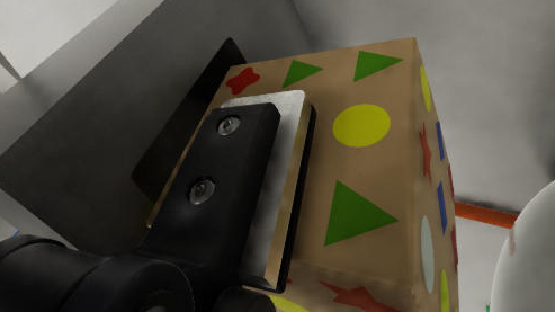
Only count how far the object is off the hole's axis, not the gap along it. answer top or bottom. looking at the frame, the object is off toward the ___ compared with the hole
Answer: bottom

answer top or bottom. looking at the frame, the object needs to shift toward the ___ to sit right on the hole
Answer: top

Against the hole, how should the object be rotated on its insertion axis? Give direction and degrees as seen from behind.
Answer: Clockwise 2°
